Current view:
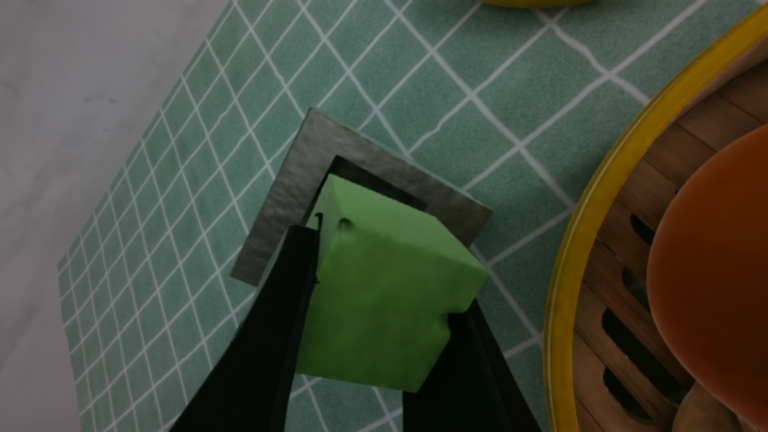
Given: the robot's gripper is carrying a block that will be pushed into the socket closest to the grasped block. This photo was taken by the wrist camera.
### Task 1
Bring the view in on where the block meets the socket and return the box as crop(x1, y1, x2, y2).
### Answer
crop(220, 60, 530, 370)
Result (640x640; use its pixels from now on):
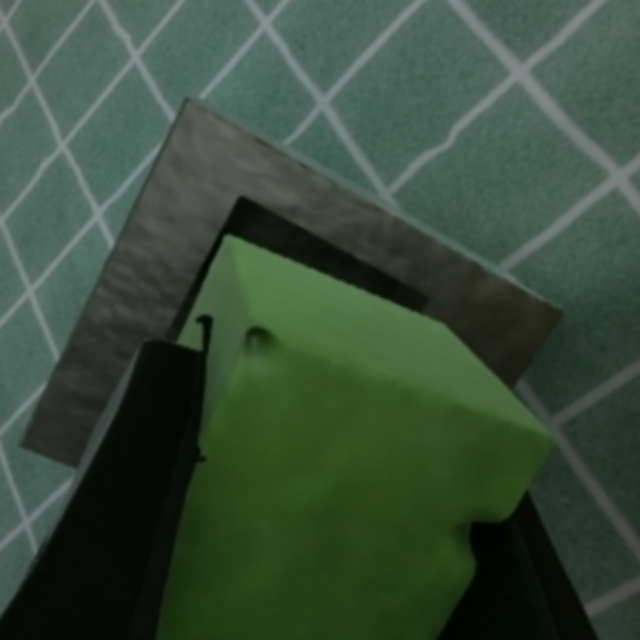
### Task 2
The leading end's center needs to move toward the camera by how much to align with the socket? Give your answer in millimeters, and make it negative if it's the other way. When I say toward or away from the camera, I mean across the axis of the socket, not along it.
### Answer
-1.6
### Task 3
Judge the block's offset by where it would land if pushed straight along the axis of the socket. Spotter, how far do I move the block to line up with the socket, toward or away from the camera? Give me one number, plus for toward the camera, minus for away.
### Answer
-1.6 mm
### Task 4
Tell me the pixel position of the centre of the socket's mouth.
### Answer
(287, 341)
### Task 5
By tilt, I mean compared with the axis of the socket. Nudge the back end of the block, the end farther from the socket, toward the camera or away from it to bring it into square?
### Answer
Toward the camera
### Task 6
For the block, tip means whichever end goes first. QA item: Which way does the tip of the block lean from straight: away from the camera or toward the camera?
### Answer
The tip leans 4° toward the camera.
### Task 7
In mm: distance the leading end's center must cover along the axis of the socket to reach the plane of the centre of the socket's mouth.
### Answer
23.6 mm
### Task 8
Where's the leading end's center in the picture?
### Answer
(290, 389)
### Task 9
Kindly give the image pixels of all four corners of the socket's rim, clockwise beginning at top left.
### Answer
(239, 193), (432, 298), (328, 468), (139, 385)
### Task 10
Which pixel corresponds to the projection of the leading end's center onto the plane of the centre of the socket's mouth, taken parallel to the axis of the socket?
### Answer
(283, 333)
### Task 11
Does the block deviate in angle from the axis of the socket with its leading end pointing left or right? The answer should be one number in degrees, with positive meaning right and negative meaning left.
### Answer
-7
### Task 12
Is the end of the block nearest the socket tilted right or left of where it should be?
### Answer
left
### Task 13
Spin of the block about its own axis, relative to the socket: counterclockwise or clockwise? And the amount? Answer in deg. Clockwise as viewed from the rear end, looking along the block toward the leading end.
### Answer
Counterclockwise, 4°
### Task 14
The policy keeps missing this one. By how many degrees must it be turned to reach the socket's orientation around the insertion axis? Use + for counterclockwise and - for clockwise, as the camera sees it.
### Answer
-4°
